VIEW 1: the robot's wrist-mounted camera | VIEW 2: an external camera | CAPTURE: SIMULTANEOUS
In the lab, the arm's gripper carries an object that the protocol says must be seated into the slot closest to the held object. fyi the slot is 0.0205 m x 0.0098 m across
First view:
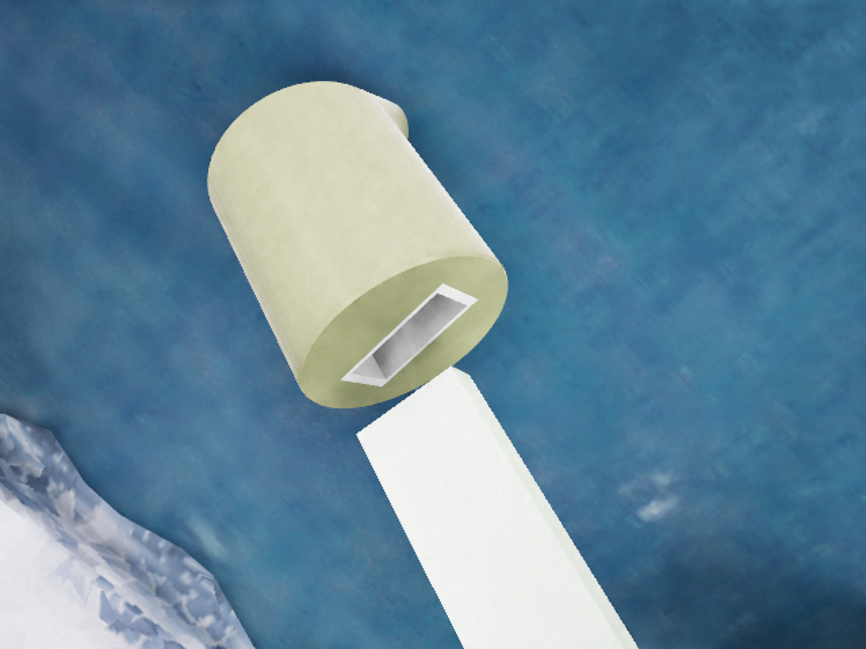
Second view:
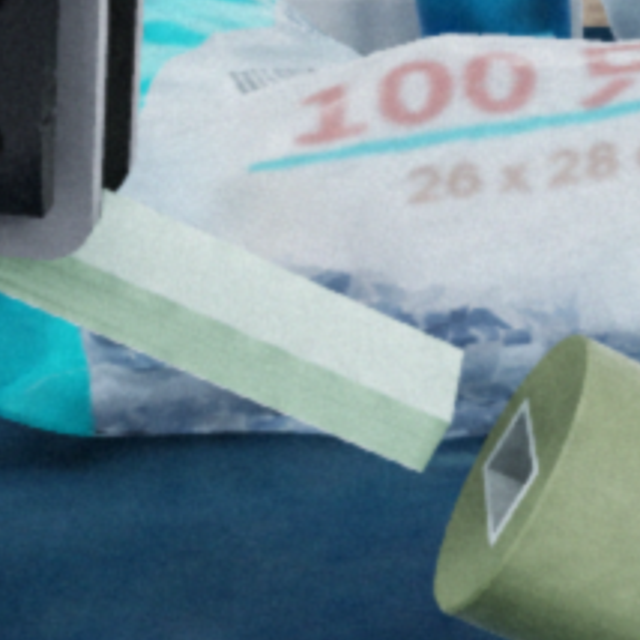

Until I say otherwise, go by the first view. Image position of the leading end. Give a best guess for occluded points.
(413, 404)
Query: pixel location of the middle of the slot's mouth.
(409, 339)
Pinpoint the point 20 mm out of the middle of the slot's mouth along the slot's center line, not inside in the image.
(470, 437)
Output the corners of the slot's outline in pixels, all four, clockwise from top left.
(351, 373), (437, 292), (467, 305), (386, 379)
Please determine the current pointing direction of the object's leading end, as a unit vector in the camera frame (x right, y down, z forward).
[-0.48, -0.78, 0.41]
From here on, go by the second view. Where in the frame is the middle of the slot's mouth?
(509, 469)
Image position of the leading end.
(443, 409)
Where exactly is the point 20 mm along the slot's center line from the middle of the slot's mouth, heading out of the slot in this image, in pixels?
(366, 401)
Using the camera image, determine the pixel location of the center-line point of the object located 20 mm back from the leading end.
(294, 344)
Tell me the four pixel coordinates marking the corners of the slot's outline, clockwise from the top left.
(524, 407), (533, 471), (493, 535), (487, 467)
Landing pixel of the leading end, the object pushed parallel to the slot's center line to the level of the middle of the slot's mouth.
(514, 444)
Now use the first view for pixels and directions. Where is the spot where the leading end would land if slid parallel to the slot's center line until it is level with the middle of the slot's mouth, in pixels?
(385, 355)
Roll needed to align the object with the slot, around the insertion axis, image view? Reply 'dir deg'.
ccw 9.0
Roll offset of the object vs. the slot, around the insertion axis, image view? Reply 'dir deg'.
cw 9.0
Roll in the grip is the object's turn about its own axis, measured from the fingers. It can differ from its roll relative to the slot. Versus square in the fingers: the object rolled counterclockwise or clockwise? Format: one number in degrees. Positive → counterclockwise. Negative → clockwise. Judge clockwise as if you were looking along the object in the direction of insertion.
-8.6
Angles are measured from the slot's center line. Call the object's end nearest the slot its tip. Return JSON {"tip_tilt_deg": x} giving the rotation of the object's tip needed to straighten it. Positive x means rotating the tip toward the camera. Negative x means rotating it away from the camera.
{"tip_tilt_deg": -3.4}
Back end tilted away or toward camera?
away
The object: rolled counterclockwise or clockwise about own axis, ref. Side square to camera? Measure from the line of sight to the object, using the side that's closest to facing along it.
counterclockwise
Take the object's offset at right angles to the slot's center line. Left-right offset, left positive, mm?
4.9 mm
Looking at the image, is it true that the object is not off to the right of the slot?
Yes
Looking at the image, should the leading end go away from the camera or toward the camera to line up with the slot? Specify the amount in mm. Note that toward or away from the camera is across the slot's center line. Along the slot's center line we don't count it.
toward, 0.4 mm
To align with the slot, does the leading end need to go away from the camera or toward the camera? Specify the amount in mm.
toward, 0.4 mm
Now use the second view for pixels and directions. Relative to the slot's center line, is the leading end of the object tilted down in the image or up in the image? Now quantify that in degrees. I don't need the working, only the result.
up, 1.9°
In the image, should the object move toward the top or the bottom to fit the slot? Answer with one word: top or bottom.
bottom
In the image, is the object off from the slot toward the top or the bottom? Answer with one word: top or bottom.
top
